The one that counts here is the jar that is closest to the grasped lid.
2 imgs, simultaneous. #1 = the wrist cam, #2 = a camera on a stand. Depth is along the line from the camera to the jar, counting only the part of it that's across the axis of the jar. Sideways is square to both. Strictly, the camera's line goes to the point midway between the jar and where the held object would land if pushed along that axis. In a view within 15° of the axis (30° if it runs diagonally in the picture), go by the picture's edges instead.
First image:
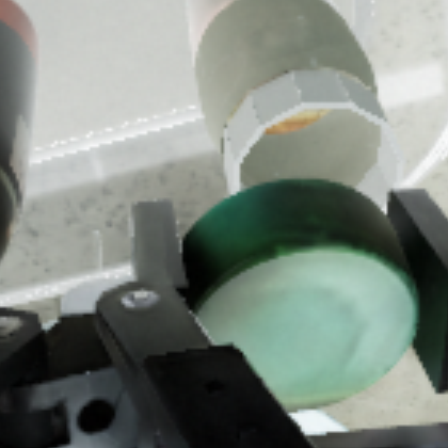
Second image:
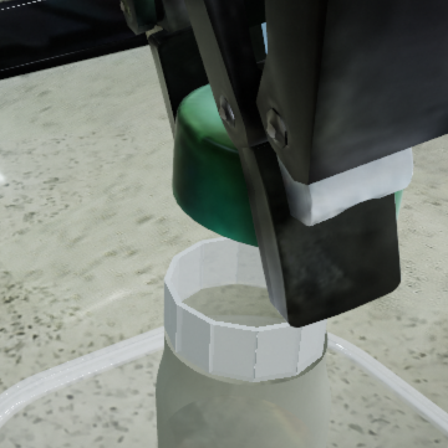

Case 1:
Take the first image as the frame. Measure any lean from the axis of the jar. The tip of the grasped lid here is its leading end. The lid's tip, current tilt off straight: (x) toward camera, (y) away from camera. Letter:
x
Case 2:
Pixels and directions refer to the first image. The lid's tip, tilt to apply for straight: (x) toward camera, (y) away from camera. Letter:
y
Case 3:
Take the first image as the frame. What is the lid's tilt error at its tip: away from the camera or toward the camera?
The tip is off by 3° toward the camera.
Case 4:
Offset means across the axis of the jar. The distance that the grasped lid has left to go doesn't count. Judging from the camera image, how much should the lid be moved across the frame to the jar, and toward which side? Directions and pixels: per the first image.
11.3 mm toward the right
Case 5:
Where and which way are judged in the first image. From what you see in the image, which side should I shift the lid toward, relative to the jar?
The right
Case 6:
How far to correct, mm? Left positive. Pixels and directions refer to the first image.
-11.3 mm
